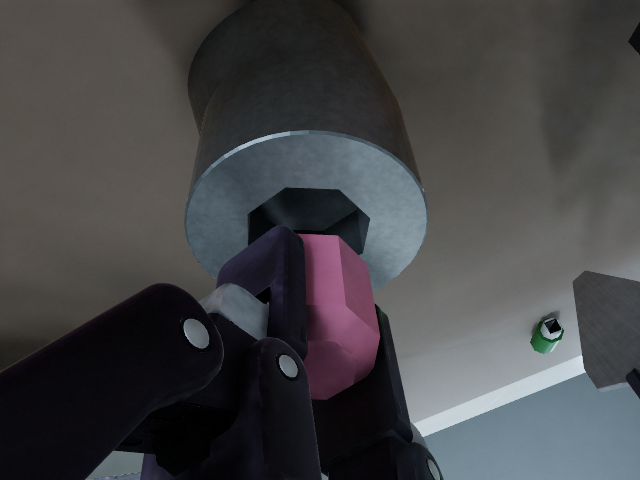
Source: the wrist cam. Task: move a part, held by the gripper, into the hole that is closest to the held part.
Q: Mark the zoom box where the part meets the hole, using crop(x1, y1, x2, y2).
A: crop(160, 120, 500, 460)
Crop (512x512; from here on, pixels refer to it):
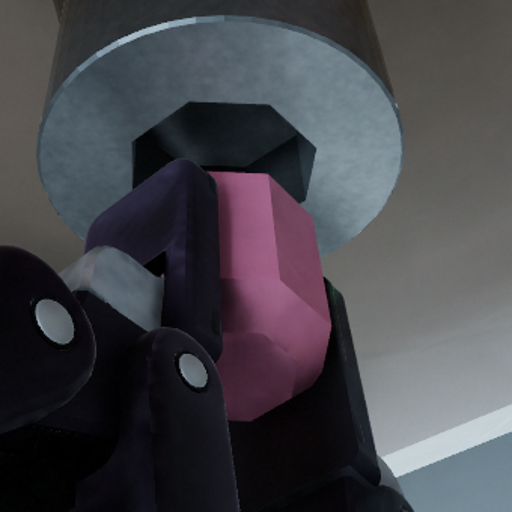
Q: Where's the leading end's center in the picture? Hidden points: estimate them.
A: (225, 239)
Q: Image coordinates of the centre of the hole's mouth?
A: (222, 172)
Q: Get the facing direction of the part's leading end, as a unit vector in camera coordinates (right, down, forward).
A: [-0.04, -0.58, 0.81]
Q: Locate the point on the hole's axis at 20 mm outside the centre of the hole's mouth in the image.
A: (226, 260)
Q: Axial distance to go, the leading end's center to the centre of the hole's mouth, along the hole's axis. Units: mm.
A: 12.9 mm
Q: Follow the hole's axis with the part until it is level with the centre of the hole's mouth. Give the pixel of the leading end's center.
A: (223, 184)
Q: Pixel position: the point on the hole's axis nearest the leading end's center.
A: (224, 227)
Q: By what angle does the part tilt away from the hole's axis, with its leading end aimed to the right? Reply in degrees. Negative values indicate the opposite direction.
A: 0
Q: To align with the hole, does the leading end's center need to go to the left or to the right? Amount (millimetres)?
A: 0.0 mm
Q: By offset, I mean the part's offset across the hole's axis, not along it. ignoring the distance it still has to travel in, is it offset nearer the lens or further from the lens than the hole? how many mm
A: further from the lens, 3.2 mm
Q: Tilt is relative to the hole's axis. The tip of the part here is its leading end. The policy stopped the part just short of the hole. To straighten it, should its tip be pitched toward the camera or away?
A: Its tip should be pitched toward the camera.
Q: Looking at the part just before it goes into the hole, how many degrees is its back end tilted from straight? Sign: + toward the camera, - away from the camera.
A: +10°
